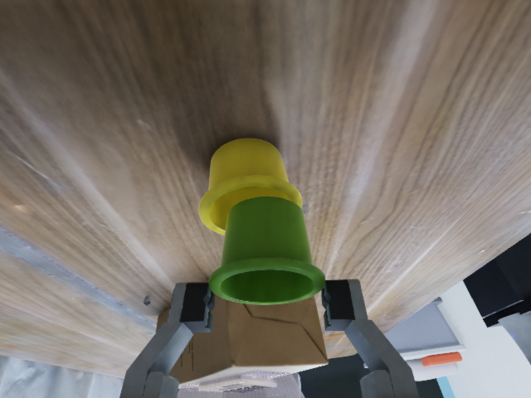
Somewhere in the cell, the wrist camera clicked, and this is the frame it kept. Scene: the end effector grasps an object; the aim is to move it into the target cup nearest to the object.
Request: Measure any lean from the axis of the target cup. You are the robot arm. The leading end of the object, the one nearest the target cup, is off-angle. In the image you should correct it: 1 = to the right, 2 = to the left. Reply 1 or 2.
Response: 2

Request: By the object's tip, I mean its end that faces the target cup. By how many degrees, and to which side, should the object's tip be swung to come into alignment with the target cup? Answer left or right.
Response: 5 degrees, left

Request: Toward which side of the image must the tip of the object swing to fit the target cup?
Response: Left

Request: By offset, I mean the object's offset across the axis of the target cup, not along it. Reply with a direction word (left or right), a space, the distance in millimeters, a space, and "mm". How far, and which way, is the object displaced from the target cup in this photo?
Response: right 7.0 mm

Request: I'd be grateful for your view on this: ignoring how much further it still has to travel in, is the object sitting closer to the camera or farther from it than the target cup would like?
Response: closer

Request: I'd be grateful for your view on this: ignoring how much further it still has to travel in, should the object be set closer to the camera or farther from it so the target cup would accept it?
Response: farther

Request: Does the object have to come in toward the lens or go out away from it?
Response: out
